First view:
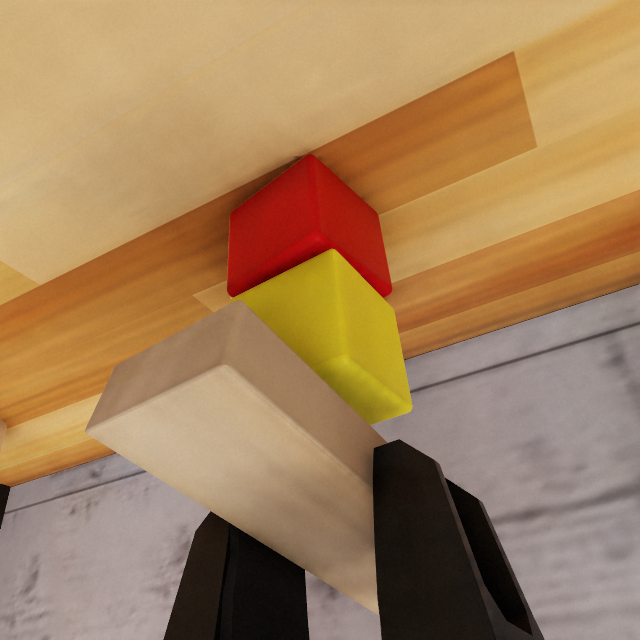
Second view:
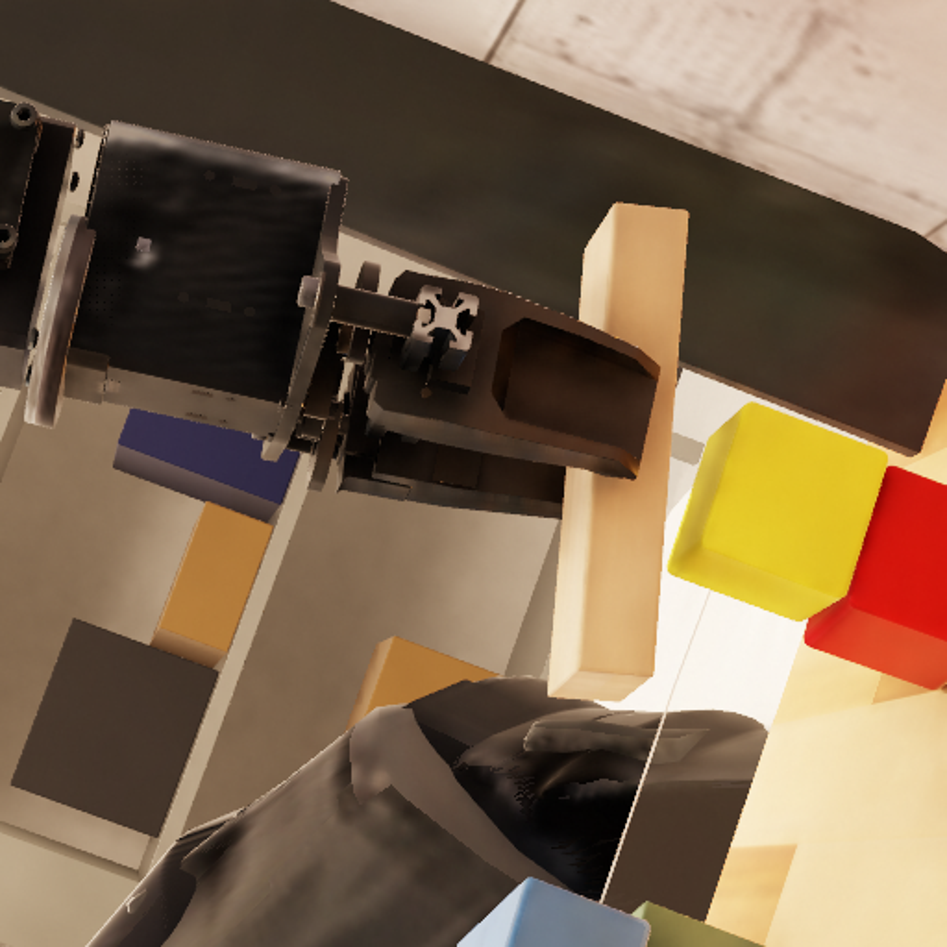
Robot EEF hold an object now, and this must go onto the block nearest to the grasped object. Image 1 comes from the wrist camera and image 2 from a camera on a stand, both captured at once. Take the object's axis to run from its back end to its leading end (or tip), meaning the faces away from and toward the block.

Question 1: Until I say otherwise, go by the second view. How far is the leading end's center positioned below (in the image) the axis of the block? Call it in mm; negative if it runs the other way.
-2
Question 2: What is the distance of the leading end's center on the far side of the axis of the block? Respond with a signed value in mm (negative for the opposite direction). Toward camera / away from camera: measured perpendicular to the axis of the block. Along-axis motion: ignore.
-1
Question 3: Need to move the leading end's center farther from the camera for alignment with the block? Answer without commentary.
yes
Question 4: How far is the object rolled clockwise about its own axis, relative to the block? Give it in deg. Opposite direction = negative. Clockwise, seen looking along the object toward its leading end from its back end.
-0.9
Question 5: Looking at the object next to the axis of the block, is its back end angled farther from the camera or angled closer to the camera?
closer
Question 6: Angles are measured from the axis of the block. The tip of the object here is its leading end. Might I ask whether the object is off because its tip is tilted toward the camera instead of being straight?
No
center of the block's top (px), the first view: (324,410)
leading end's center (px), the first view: (328,463)
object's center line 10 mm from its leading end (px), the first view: (326,508)
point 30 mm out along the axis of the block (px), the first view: (337,559)
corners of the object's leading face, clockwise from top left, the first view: (112,364), (241,295), (483,533), (378,559)
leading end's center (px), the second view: (655,457)
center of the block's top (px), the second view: (704,487)
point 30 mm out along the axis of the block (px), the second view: (557,431)
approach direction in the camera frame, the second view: [0.93, 0.35, 0.09]
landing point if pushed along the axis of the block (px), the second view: (708,477)
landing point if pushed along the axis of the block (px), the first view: (324,414)
